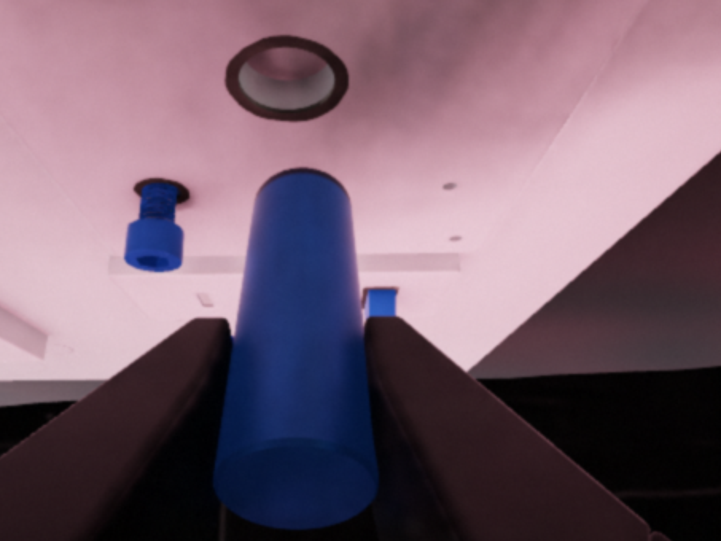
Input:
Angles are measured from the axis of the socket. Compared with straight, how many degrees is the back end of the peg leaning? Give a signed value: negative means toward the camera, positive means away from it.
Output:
-29°
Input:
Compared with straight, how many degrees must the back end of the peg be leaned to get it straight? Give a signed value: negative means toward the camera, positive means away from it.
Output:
+29°
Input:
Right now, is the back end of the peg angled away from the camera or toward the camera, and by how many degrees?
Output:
Toward the camera, 29 degrees
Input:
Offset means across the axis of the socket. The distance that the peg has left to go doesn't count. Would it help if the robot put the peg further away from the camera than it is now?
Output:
No
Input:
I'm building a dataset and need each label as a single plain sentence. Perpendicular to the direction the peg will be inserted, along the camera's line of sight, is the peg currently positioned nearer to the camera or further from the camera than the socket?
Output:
It is positioned further from the camera.
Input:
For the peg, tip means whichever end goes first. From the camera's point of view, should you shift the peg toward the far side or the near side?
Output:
The near side
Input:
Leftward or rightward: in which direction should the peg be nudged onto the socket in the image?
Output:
Leftward
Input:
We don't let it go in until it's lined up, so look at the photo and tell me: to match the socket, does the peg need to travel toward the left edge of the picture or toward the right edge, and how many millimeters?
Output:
Toward the left edge, 2.8 mm
